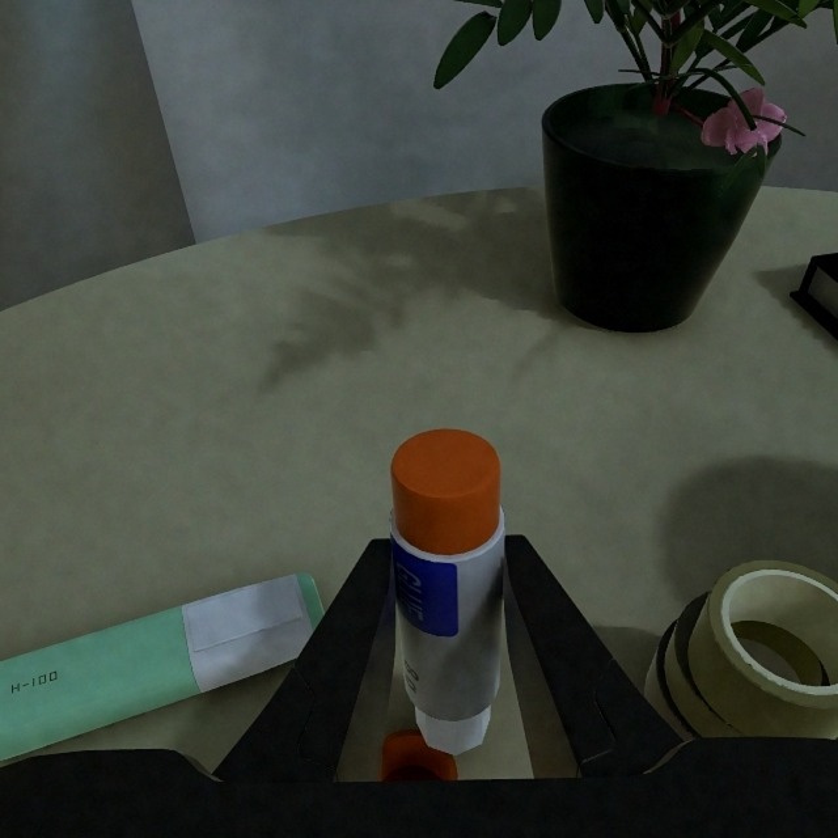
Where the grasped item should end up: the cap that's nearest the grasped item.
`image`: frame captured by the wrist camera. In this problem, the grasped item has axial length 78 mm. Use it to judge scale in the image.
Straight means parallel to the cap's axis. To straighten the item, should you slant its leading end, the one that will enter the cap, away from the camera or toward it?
away
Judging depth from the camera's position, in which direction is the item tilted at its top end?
Away from the camera's position
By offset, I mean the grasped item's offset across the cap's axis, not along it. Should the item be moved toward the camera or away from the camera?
toward the camera
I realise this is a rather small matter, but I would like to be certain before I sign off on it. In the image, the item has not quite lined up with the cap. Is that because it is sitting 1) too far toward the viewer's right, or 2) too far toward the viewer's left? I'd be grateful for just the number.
1
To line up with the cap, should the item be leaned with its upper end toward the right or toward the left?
Its upper end should be leaned toward the right.
